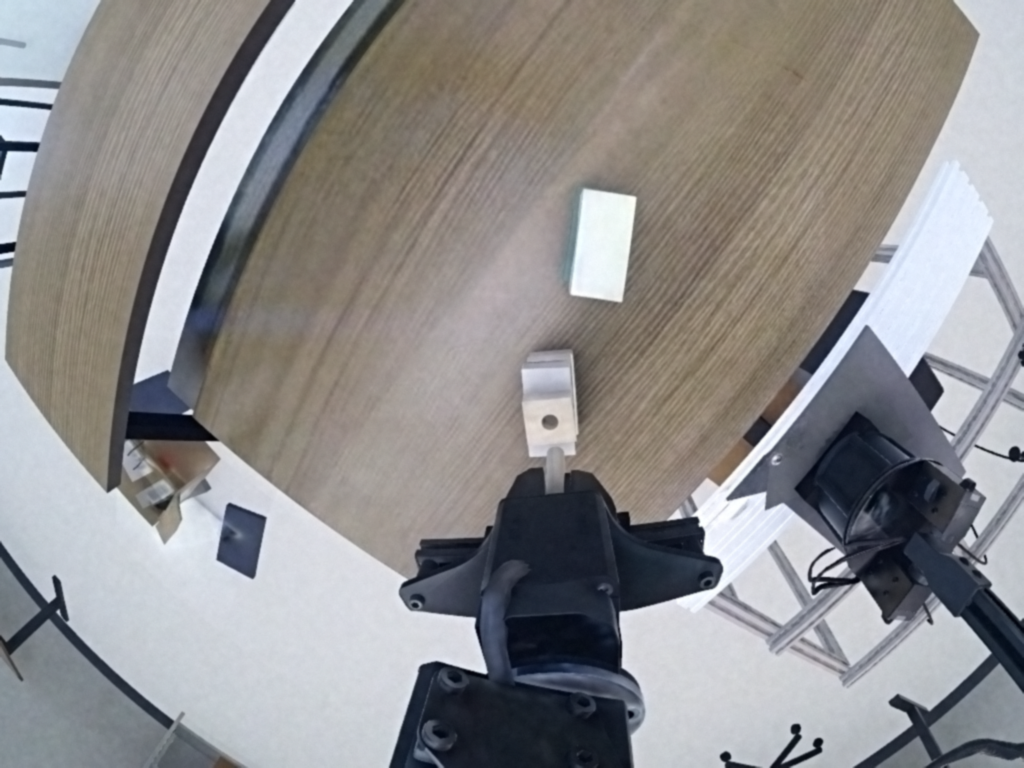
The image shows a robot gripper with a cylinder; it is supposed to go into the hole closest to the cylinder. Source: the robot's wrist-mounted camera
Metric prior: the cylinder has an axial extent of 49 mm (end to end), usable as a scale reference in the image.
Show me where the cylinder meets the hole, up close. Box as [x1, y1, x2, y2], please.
[500, 380, 630, 510]
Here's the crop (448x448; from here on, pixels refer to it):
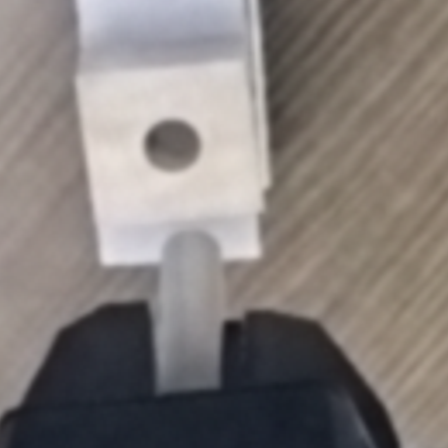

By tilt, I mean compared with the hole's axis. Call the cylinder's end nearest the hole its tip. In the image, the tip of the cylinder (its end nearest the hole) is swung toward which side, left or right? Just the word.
left

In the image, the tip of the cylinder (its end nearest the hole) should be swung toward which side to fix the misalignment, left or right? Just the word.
right

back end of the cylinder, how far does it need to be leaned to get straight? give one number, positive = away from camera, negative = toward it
-7°

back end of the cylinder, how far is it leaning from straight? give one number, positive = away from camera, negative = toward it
+7°

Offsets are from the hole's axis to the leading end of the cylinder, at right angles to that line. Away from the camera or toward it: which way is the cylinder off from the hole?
toward

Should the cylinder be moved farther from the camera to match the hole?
Yes
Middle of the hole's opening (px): (172, 146)
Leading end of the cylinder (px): (191, 255)
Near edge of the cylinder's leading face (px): (192, 229)
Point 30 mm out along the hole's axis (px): (168, 218)
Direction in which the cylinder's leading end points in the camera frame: [0.06, -0.41, 0.91]
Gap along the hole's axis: 51.3 mm
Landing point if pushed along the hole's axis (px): (193, 125)
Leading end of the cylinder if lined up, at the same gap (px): (165, 279)
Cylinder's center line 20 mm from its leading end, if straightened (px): (189, 321)
